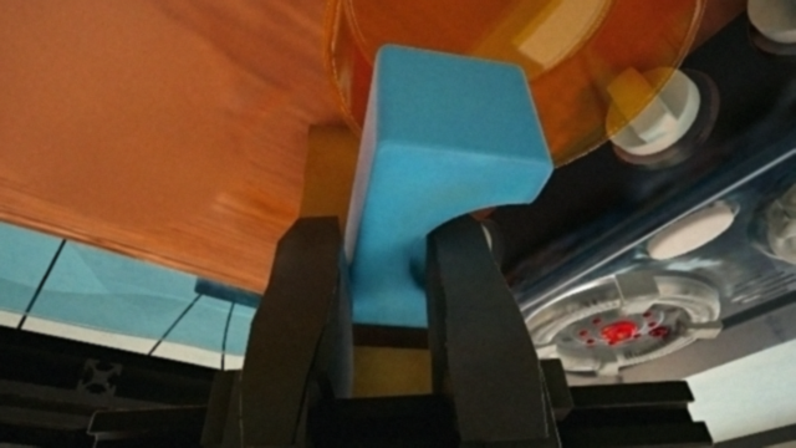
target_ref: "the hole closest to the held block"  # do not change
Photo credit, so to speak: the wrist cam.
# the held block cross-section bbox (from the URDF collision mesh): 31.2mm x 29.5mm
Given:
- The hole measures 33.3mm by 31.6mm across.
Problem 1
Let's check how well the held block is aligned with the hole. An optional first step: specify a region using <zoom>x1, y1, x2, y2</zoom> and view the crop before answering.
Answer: <zoom>160, 10, 540, 390</zoom>
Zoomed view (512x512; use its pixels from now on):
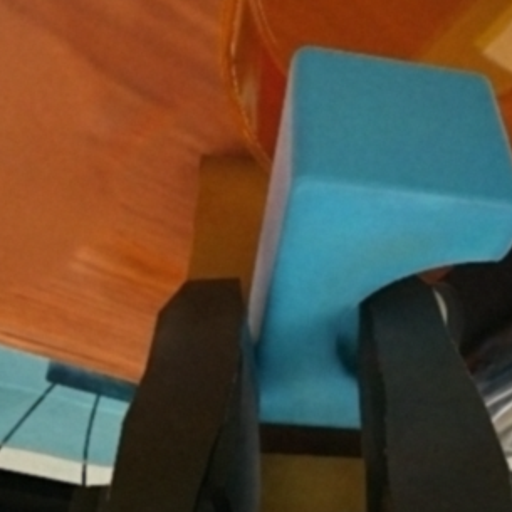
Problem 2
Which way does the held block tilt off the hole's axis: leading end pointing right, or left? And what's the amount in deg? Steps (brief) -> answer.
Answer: Leading end at (318, 364)
50 mm back along its center line: (379, 195)
If it were straight, that would be at (385, 193)
The difference has a component of 4.4 px left
At about 6.54 px/mm, that's 4.4 / 6.54 = 0.7 mm
Its back end leans asin(0.7 / 50) = 1° that way, so its leading end points right
=> 1 deg right
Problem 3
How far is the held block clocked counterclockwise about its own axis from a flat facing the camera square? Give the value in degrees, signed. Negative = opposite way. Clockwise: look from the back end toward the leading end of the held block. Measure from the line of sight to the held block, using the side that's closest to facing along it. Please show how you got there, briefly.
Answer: Across its leading end, its midline runs from (246, 358) to (388, 370)
Square to the camera, that would run from (251, 339) to (386, 389)
So it's rolled about 18° counterclockwise
=> 18
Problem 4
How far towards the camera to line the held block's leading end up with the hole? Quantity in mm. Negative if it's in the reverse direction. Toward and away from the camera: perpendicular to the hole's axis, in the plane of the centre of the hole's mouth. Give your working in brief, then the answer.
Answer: Leading end at (318, 364), hole at (309, 385)
Gap along the axis ≈ 3.4 mm
Pushed straight in, it lands at (315, 372)
Its miss has a component of 14.0 px farther from the camera
Scale that way ≈ 3.96 px/mm
Offset = 14.0 / 3.96 = 3.5 mm
=> 3.5
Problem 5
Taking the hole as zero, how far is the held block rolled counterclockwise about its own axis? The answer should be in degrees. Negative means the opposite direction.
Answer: -1
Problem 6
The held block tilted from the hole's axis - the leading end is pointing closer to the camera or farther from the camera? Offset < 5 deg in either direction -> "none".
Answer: none
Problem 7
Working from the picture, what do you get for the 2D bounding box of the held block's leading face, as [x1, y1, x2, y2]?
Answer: [243, 302, 394, 433]
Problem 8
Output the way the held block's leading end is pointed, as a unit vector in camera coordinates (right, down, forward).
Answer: [-0.19, 0.61, 0.77]
